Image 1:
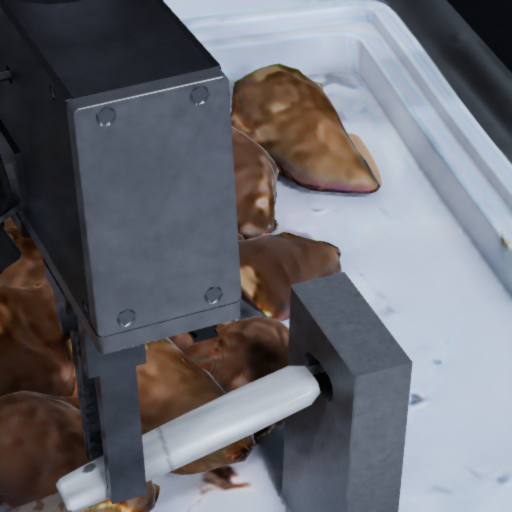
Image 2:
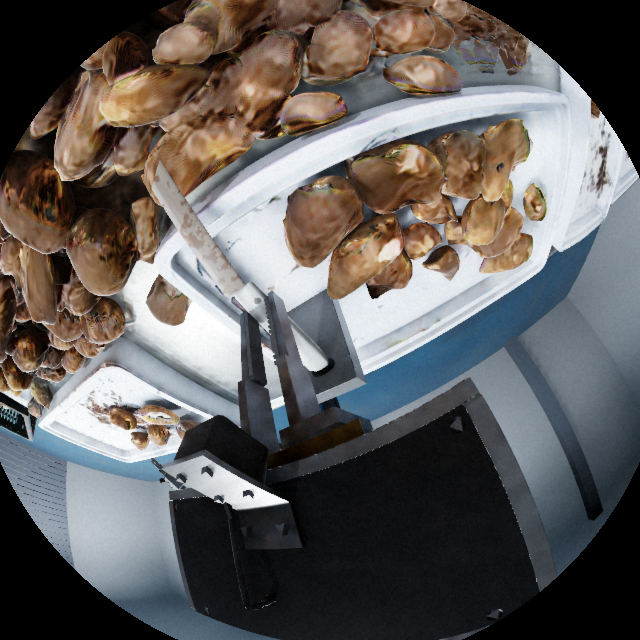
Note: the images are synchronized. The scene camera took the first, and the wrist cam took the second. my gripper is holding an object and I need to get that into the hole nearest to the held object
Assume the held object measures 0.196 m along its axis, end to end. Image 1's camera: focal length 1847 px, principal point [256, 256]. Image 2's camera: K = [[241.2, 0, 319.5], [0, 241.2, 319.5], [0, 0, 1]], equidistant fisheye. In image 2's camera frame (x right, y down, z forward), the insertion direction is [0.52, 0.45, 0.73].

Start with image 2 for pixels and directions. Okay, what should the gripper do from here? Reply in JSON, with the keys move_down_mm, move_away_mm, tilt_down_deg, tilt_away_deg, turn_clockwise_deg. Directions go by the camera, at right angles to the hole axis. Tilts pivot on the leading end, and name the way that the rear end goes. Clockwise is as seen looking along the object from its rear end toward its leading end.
{"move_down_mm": -0.1, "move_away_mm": 0.1, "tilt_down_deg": 11, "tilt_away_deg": -11, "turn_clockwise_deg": 0}
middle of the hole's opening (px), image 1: [318, 377]
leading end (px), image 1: [314, 377]
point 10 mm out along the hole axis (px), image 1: [292, 383]
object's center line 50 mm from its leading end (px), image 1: [185, 438]
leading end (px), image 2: [322, 367]
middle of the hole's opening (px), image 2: [323, 367]
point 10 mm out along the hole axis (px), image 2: [317, 364]
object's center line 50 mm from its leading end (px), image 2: [285, 331]
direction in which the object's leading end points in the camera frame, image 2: [0.54, 0.64, 0.55]
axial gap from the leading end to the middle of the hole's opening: 1.6 mm
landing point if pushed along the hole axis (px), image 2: [323, 367]
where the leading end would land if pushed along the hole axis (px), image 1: [318, 376]
